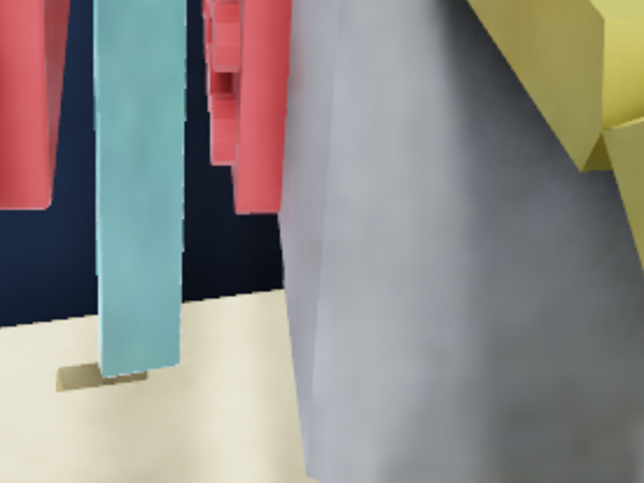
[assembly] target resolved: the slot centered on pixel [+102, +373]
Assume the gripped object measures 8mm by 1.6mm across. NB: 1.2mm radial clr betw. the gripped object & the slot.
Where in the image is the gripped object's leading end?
(139, 366)

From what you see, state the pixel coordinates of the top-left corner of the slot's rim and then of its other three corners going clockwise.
(57, 367), (147, 355), (148, 379), (55, 392)

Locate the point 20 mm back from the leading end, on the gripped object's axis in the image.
(139, 211)

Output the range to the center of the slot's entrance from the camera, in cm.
17.3 cm

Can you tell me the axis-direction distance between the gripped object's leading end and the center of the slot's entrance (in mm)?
12.7

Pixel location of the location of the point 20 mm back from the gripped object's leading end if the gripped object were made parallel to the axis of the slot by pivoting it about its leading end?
(110, 197)

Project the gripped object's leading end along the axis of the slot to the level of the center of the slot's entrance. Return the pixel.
(157, 465)

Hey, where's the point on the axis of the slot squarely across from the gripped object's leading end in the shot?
(85, 281)

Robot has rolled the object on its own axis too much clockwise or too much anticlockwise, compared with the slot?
anticlockwise

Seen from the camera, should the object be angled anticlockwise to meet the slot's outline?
No

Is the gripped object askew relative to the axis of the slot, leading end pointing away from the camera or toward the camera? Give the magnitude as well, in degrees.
8 degrees away

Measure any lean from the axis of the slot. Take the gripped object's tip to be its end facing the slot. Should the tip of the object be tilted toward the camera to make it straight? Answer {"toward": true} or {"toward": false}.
{"toward": true}

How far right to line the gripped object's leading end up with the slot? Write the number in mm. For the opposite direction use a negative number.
-4.0

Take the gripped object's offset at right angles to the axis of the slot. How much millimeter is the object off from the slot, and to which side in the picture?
4.0 mm to the right

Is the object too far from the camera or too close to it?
Too close to the camera, by 15.3 mm.

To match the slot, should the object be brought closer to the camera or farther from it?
Farther

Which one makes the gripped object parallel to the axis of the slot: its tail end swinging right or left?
left

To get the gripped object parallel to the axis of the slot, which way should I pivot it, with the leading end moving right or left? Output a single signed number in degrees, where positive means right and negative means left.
7
